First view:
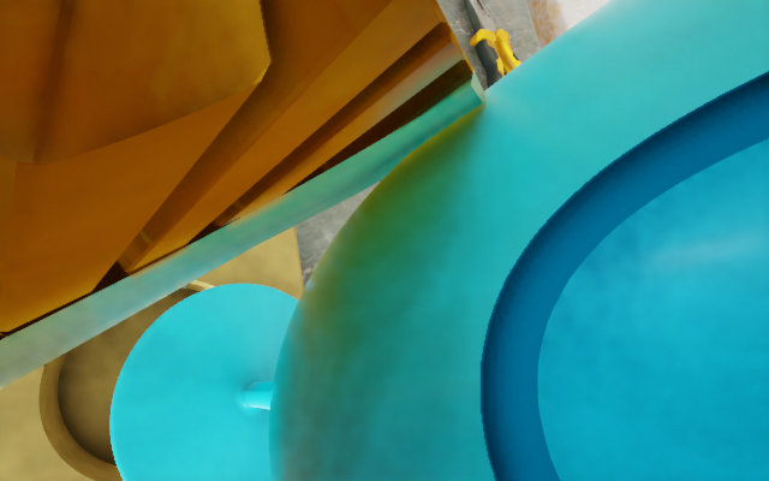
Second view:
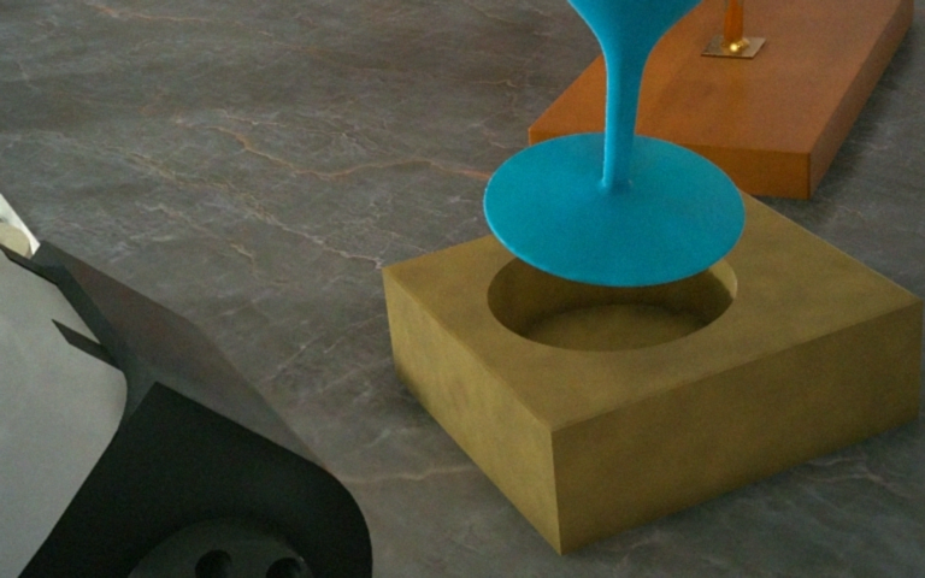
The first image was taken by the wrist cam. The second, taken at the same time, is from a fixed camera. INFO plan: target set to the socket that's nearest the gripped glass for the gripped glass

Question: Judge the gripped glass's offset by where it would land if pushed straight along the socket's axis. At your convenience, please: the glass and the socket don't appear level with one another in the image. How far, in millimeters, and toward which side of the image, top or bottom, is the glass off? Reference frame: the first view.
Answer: Toward the bottom, 5.0 mm
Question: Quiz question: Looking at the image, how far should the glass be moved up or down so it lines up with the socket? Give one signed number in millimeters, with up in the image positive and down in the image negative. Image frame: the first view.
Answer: +5.0 mm
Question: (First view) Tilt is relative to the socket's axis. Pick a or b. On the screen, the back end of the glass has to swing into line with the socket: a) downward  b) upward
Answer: a
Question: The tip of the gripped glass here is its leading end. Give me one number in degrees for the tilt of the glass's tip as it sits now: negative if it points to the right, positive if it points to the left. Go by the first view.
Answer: +11.2°
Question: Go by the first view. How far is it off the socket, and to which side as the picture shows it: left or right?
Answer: 24.0 mm to the right
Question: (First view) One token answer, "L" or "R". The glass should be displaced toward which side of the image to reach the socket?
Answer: L
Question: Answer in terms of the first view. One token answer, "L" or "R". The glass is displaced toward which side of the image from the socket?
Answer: R
